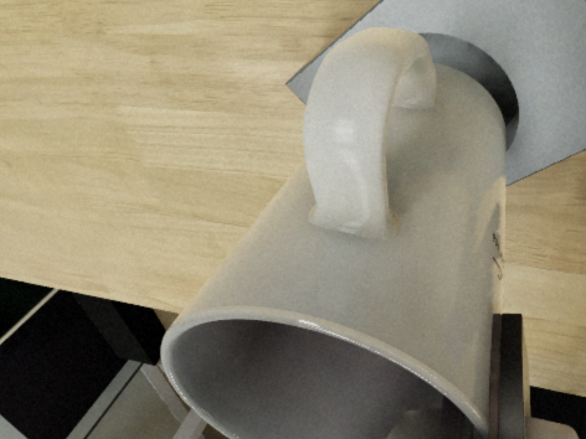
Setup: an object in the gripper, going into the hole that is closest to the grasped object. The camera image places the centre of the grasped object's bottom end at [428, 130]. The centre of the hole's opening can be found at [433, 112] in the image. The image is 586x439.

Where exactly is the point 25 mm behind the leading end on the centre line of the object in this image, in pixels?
[415, 164]

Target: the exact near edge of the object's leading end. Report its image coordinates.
[455, 67]

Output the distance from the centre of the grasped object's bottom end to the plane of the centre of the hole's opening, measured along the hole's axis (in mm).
1.4

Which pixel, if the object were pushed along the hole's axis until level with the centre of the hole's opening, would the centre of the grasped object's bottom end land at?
[428, 128]

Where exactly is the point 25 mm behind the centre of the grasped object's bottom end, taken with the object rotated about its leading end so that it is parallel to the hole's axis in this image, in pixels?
[414, 162]

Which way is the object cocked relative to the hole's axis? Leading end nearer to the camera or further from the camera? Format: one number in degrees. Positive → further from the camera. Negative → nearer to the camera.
-1

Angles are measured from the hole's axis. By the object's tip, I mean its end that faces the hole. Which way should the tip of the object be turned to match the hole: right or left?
Right

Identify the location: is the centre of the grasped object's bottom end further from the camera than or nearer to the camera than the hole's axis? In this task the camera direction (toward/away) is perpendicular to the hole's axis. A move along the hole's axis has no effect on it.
Further
